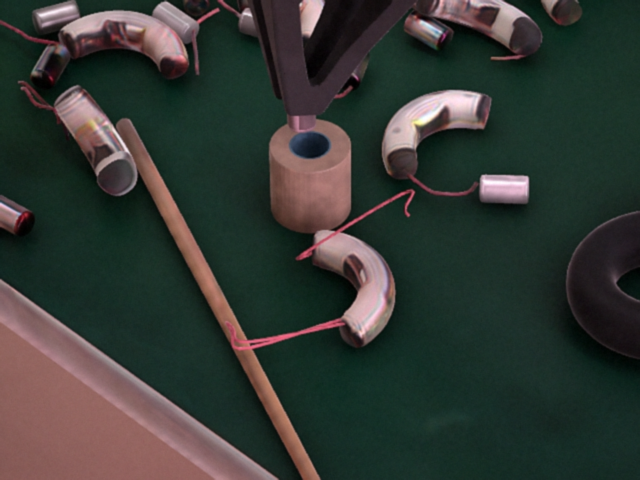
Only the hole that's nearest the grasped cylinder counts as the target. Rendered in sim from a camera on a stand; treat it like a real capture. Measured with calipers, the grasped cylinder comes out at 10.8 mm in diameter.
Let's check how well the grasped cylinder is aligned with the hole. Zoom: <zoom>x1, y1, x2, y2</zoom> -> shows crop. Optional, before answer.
<zoom>250, 80, 350, 180</zoom>
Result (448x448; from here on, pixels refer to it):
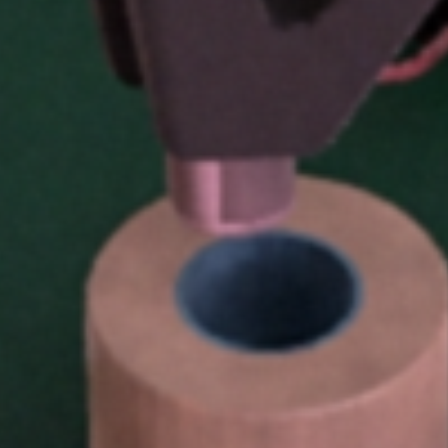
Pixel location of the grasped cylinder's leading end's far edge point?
(234, 175)
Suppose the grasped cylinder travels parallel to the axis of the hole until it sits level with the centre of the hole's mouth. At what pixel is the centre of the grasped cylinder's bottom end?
(235, 302)
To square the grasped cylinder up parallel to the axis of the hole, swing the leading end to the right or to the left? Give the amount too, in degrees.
left, 3°
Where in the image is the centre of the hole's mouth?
(269, 291)
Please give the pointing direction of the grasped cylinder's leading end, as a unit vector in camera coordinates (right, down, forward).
[0.06, 0.82, 0.57]
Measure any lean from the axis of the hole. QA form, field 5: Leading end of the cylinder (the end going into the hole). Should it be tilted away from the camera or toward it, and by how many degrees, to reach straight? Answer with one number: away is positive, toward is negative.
9°
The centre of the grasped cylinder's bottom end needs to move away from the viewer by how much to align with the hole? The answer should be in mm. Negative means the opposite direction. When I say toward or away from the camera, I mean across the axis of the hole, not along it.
1.3
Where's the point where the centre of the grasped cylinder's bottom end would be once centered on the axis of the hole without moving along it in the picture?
(267, 199)
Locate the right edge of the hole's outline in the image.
(356, 290)
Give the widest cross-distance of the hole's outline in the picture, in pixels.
172 px
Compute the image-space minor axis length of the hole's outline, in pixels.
113 px
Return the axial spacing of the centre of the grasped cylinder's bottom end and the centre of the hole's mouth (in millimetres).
10.5 mm
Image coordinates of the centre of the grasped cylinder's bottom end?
(234, 209)
